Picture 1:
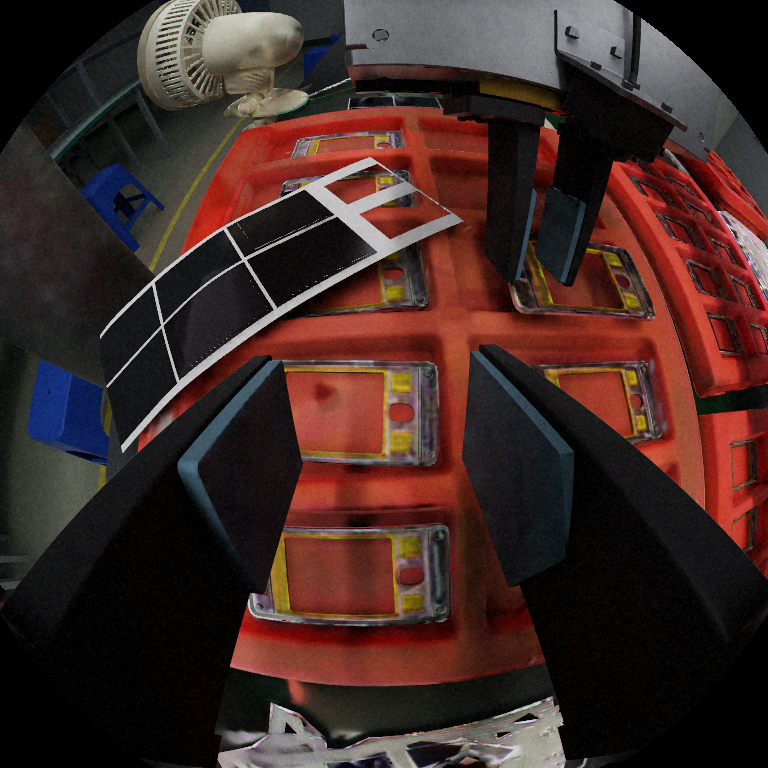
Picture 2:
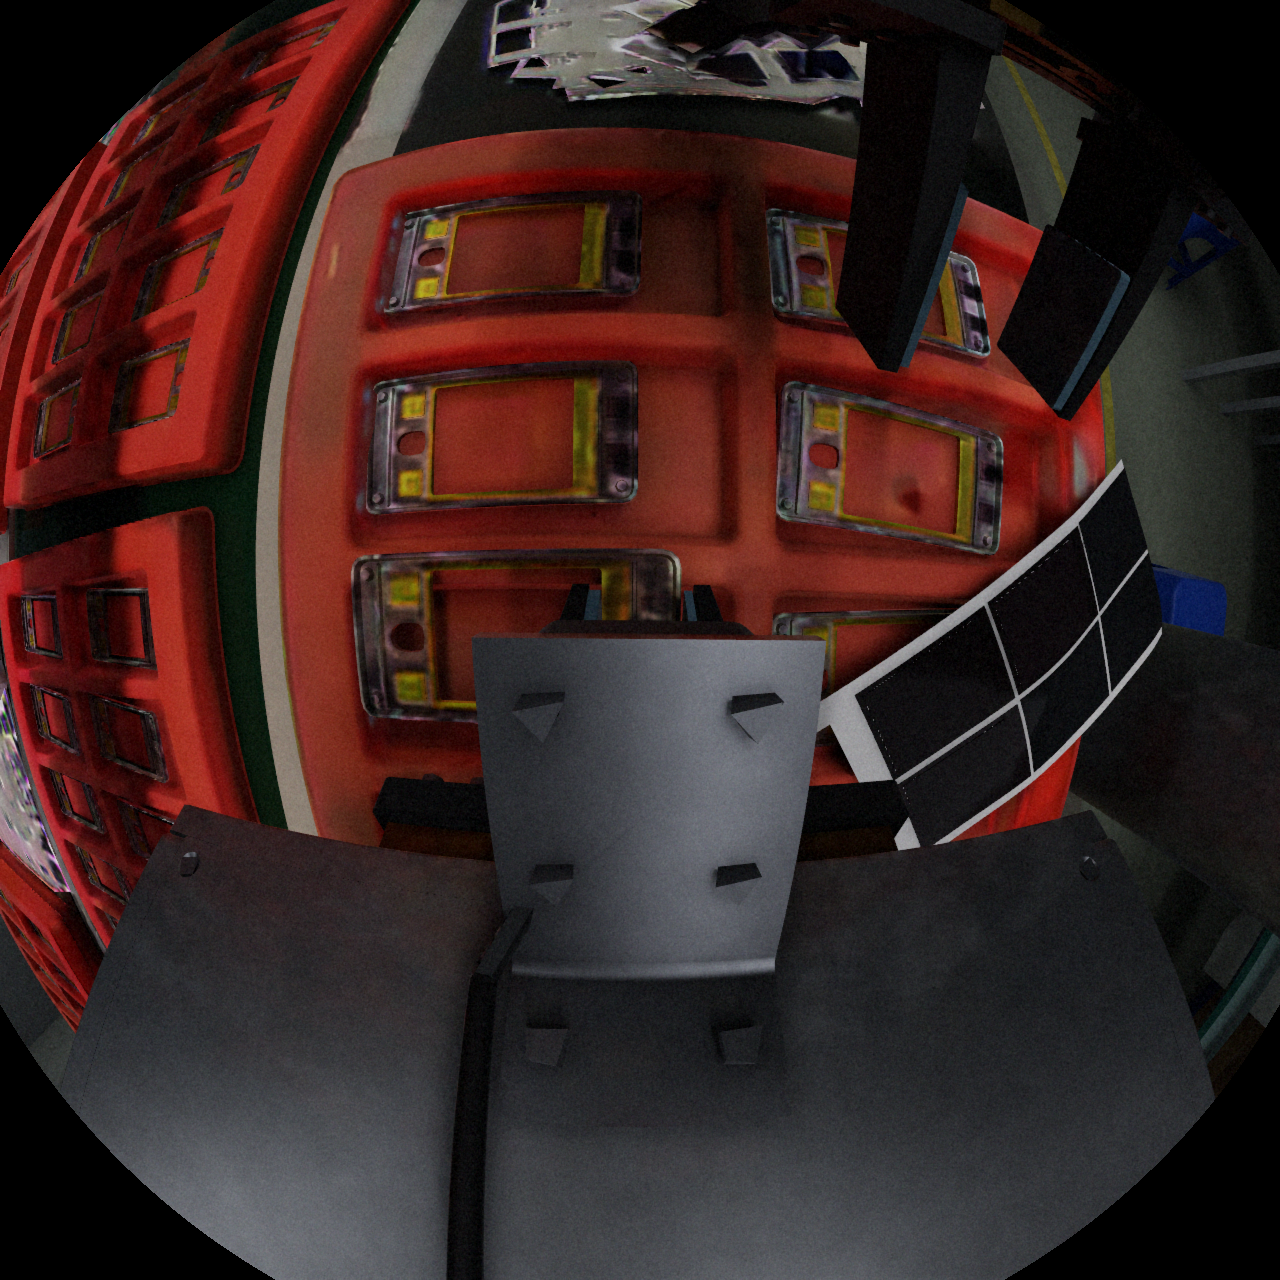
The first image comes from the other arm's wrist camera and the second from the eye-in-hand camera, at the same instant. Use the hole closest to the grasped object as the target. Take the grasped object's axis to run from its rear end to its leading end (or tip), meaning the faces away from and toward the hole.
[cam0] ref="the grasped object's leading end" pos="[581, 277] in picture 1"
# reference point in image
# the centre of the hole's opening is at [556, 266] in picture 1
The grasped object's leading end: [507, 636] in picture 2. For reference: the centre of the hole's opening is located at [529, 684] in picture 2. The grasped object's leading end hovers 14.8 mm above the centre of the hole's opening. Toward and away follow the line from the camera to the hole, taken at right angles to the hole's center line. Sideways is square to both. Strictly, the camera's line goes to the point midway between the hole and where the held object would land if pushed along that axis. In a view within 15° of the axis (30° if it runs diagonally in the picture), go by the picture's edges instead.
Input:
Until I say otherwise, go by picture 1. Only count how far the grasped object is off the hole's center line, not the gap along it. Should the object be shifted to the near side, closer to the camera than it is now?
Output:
No
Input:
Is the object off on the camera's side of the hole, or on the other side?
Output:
the camera's side
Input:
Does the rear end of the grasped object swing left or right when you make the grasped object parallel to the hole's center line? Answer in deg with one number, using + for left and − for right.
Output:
0
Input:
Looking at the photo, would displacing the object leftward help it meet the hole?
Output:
Yes
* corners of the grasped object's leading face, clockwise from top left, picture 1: [490, 234], [624, 253], [653, 322], [514, 315]
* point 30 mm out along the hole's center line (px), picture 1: [579, 233]
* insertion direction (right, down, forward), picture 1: [0.02, 0.30, 0.96]
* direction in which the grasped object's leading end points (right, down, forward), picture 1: [0.01, 0.29, 0.96]
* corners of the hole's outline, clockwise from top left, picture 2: [347, 584], [735, 582], [724, 779], [367, 766]
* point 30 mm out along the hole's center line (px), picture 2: [506, 714]
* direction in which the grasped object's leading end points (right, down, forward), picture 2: [0.00, -0.18, 0.98]
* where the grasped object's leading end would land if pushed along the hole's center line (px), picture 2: [519, 628]
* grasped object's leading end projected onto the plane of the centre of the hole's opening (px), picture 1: [569, 292]
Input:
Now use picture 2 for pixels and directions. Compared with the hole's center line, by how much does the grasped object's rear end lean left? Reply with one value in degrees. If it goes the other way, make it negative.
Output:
0
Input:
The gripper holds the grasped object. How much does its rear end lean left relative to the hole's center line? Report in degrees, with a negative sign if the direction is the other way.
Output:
0
